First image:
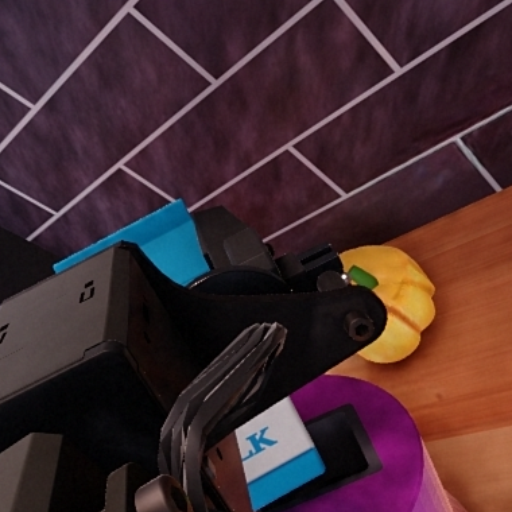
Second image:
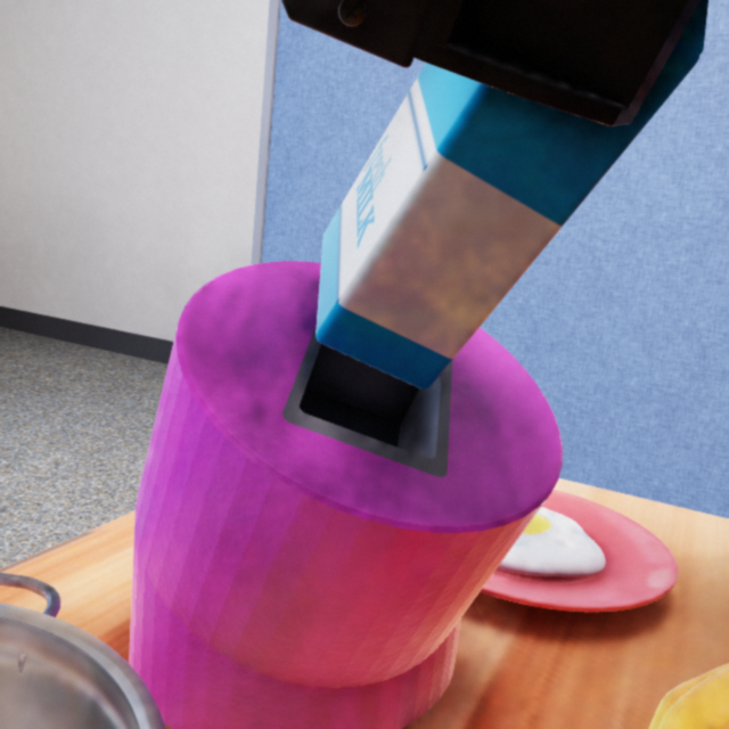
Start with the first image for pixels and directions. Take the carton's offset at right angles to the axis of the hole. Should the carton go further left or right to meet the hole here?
right

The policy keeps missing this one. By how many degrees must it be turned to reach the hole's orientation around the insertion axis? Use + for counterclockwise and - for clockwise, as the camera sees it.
-9°

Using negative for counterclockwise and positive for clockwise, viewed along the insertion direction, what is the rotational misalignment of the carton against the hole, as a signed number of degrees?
-9°

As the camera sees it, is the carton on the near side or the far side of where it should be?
the near side

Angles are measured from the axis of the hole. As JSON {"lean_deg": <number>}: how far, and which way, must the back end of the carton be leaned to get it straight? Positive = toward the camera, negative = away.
{"lean_deg": 10}
